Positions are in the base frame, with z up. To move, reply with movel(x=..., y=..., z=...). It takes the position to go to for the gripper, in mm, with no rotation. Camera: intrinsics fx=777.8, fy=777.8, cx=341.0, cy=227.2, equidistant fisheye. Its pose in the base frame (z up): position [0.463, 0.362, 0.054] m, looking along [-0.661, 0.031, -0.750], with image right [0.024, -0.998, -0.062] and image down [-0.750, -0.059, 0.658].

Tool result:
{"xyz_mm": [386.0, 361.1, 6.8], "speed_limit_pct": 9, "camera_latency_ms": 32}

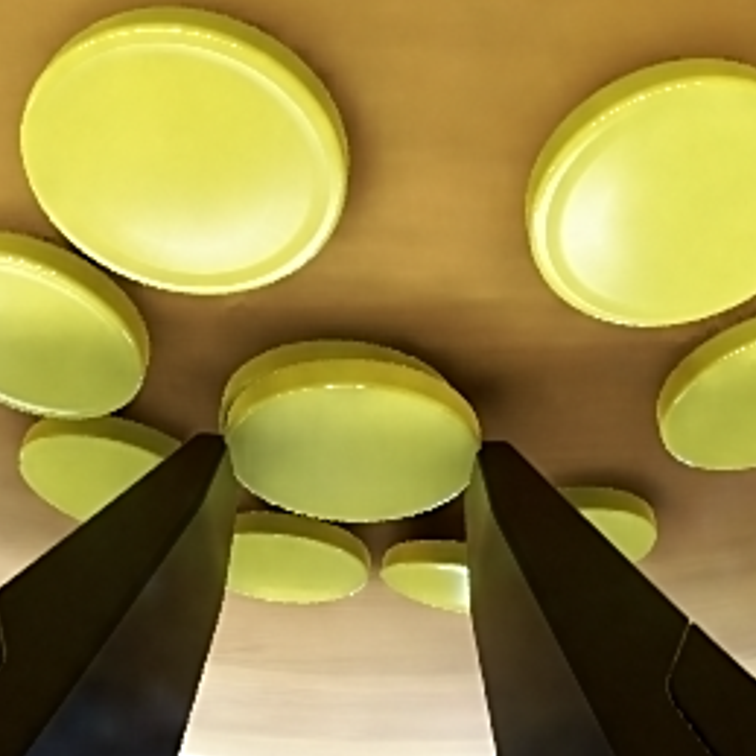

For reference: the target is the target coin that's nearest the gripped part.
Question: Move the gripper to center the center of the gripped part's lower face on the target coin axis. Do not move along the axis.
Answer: movel(x=383.2, y=362.7, z=6.8)
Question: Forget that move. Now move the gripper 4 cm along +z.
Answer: movel(x=386.0, y=361.1, z=46.8)
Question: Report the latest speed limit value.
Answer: 9%
